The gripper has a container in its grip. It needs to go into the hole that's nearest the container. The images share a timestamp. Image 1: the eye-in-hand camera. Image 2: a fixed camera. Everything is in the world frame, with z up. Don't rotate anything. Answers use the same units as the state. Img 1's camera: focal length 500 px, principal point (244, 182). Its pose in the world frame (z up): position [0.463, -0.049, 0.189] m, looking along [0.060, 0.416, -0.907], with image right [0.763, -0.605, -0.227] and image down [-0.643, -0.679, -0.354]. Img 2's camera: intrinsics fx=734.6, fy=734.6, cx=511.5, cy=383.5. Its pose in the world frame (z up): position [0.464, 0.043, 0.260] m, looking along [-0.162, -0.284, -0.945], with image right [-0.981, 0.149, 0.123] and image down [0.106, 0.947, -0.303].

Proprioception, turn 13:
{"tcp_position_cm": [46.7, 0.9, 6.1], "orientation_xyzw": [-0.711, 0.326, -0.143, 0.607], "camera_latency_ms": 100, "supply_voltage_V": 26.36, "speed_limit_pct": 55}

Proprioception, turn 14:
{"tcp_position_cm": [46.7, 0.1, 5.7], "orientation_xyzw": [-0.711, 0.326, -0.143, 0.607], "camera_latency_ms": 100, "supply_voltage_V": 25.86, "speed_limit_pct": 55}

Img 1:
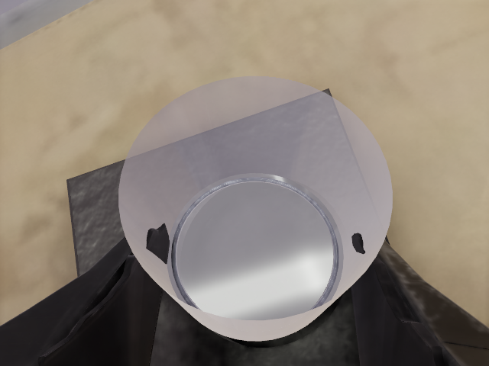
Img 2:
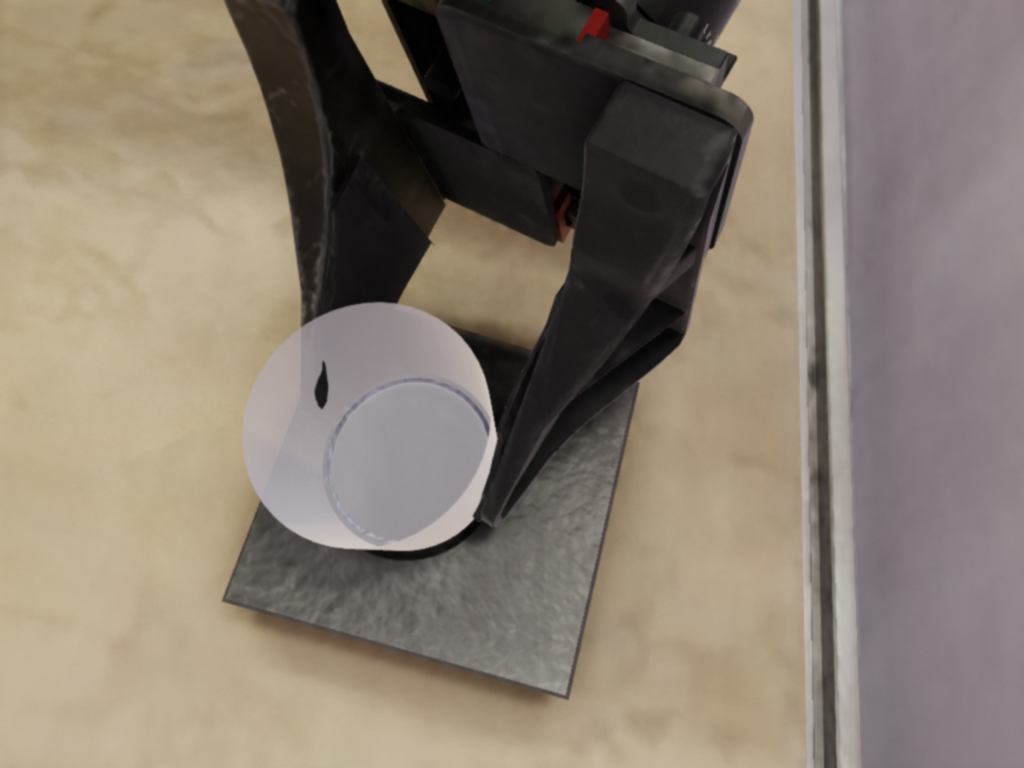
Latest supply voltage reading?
25.86 V
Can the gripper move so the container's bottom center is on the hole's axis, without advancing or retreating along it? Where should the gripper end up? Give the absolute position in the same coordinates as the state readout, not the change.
[46.8, 0.1, 5.7]
